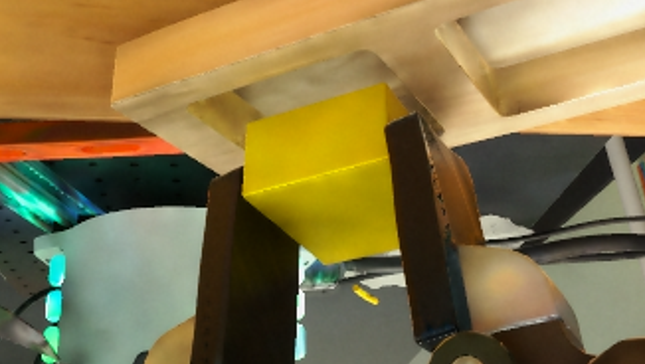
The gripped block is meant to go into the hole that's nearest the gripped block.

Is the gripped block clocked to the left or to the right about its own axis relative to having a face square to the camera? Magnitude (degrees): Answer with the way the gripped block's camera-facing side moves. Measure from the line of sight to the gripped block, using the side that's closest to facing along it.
left, 24.0°
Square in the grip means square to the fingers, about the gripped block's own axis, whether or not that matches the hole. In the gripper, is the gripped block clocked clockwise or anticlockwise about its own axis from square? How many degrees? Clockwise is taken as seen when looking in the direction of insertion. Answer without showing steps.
clockwise, 1.5°
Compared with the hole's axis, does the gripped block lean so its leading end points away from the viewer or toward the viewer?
away
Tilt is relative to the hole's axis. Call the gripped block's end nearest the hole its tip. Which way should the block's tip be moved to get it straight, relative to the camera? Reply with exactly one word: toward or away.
toward
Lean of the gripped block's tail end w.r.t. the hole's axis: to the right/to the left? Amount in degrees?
left, 1.6°
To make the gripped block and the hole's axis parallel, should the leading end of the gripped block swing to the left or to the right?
left
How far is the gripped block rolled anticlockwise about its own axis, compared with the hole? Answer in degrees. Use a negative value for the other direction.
-1.1
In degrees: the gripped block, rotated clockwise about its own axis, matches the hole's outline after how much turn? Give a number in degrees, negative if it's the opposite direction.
-1.1
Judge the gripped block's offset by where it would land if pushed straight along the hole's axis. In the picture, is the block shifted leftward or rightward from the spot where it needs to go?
It's shifted rightward.
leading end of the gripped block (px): (351, 145)
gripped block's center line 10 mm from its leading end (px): (353, 190)
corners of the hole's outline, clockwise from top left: (179, 105), (369, 46), (448, 131), (282, 173)
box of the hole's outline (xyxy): [179, 46, 448, 173]
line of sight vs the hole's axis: 63.1°
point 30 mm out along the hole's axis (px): (327, 269)
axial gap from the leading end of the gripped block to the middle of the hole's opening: 6.1 mm
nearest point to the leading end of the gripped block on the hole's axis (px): (321, 147)
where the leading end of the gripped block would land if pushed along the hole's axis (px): (349, 116)
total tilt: 7.7°
